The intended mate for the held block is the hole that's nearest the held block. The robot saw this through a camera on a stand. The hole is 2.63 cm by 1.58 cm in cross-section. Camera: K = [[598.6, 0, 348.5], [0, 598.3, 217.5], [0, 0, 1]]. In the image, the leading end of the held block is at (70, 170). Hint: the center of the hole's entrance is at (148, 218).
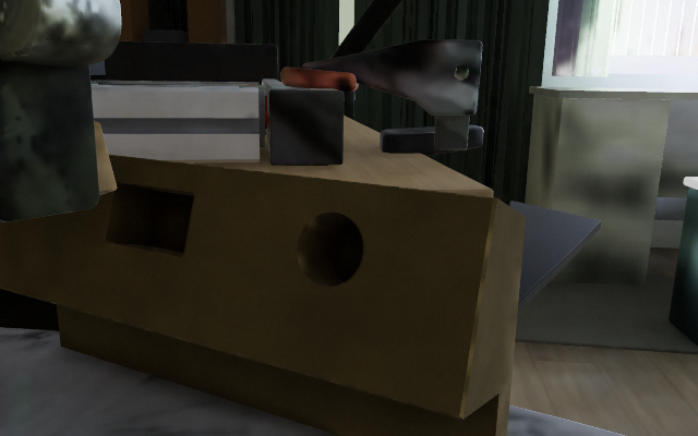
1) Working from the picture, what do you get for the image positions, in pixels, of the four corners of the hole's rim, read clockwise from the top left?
(116, 181), (194, 192), (183, 257), (105, 241)

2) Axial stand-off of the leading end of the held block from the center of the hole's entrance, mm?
23 mm

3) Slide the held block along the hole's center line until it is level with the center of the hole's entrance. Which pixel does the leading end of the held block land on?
(149, 187)

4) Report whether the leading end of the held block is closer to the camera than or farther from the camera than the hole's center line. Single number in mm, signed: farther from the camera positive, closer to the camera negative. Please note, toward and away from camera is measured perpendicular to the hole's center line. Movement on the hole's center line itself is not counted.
2

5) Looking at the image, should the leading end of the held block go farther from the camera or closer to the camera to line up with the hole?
closer

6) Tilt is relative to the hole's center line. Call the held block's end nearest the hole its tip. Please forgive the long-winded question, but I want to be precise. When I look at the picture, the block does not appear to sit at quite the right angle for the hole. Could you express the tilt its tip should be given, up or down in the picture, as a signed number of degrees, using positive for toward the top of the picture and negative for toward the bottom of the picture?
-14°

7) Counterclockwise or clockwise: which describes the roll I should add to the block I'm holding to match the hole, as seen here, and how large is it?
Clockwise, 20°.
